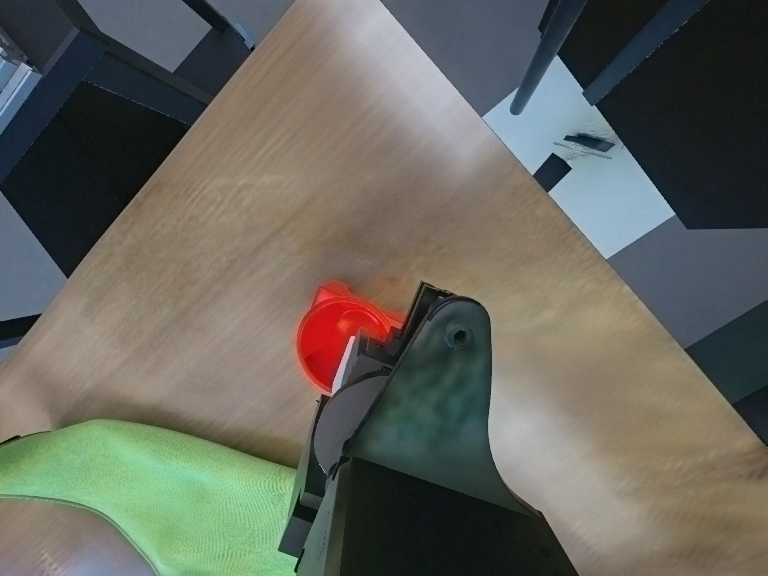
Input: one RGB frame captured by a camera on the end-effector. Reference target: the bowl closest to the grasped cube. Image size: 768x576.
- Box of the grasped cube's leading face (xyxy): [332, 334, 404, 399]
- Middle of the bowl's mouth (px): [344, 348]
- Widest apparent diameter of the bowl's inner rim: 94 px
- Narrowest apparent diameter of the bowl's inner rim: 86 px

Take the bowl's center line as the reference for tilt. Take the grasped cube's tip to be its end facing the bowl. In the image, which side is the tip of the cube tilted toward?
Left

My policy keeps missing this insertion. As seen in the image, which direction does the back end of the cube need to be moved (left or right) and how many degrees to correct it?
Left, 16 degrees
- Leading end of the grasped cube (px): [368, 367]
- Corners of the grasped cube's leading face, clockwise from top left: [351, 334], [404, 352], [384, 399], [332, 383]

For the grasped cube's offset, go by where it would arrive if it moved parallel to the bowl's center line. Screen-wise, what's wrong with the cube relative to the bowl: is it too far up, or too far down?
It's too far down on the screen.
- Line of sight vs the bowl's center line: 25°
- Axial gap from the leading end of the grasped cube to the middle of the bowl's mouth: 8.3 mm
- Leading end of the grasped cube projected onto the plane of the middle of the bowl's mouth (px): [372, 361]
